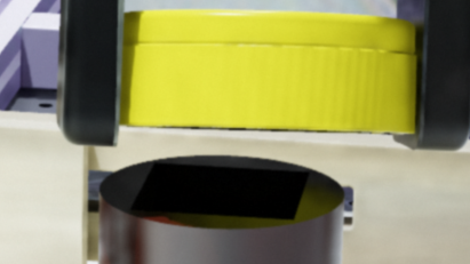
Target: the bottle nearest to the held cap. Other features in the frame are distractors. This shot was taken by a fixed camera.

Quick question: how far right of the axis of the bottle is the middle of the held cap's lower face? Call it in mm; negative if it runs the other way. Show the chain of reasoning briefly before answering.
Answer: Bottom at (261, 129), bottle at (222, 190)
Gap along the axis ≈ 9.0 mm
Pushed straight on, it lands at (259, 196)
Its miss has a component of 38.0 px right
Scale that way ≈ 7.68 px/mm
Offset = 38.0 / 7.68 = 4.9 mm
=> 4.9

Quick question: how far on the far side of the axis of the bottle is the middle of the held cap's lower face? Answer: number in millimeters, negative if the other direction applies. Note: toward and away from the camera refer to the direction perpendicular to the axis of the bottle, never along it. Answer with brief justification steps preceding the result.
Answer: Bottom at (261, 129), bottle at (222, 190)
Gap along the axis ≈ 9.0 mm
Pushed straight on, it lands at (259, 196)
Its miss has a component of 4.5 px toward the camera
Scale that way ≈ 2.32 px/mm
Offset = 4.5 / 2.32 = 1.9 mm
=> -1.9

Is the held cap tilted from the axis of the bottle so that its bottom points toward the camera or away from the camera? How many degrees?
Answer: toward, 17°

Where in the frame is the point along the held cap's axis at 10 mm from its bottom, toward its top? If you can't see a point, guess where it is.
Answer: (263, 52)

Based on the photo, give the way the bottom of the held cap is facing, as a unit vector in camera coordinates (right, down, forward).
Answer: [-0.03, 1.00, -0.02]

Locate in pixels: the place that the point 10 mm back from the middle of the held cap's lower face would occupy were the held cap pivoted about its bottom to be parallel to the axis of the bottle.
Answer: (264, 54)

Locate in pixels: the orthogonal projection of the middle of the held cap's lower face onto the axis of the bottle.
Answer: (223, 124)
